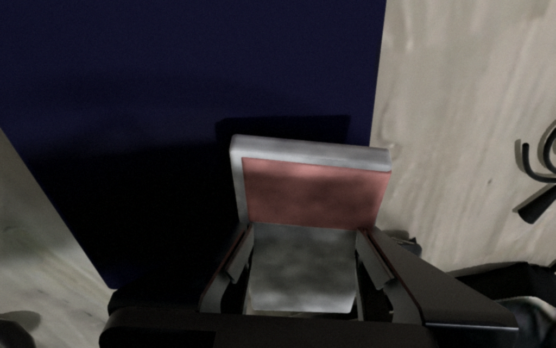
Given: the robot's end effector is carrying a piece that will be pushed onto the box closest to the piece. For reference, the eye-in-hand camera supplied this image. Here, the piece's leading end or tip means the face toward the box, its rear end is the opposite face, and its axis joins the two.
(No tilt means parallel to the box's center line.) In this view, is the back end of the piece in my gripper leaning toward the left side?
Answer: Yes

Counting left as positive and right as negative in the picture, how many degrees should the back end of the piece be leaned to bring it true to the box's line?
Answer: -15°

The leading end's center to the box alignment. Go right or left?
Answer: left

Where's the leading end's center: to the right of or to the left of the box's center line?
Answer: right

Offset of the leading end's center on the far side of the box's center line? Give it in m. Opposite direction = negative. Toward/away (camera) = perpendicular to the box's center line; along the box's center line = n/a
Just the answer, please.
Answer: 0.0184

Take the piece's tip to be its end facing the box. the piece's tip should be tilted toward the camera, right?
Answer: yes

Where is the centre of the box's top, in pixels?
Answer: [221, 176]

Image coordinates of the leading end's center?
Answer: [309, 229]

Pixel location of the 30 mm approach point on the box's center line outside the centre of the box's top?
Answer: [233, 242]

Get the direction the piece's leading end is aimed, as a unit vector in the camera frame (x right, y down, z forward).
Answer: [0.07, -0.71, 0.70]

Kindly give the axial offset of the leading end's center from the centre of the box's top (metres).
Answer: 0.0214 m

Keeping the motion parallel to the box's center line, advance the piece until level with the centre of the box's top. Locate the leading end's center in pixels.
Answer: [296, 187]
